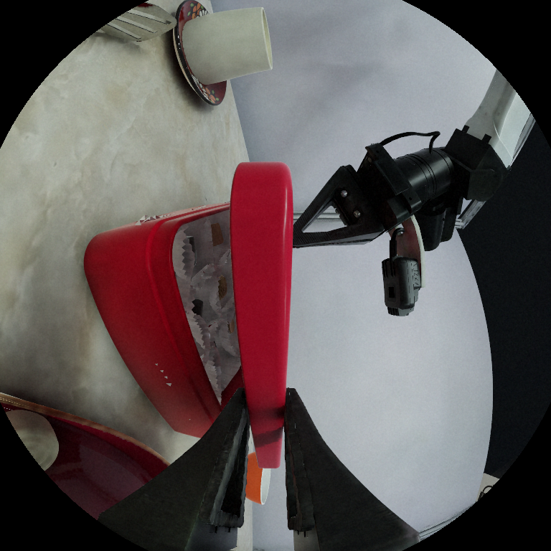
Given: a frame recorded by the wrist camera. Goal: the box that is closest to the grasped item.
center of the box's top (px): (246, 310)
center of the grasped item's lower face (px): (260, 310)
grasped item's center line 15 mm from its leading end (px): (280, 310)
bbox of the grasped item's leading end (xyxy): [227, 149, 266, 473]
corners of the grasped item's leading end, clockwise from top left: (227, 149), (265, 190), (266, 334), (259, 473)
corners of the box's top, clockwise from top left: (161, 225), (255, 200), (267, 329), (241, 450)
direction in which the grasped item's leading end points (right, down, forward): [-1.00, -0.01, 0.00]
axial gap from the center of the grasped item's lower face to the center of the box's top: 17.3 mm
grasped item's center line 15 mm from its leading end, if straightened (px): (280, 310)
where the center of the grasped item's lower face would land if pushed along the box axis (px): (239, 309)

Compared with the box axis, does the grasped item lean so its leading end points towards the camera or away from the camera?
towards

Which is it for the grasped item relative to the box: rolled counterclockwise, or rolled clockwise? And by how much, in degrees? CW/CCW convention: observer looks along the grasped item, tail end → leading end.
clockwise, 2.2°

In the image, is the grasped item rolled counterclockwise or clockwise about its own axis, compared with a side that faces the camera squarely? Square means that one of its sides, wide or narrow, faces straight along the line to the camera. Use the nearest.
counterclockwise

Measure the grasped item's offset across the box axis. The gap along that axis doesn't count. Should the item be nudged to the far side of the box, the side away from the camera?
Yes

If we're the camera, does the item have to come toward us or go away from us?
away from us
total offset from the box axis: 21.8 mm
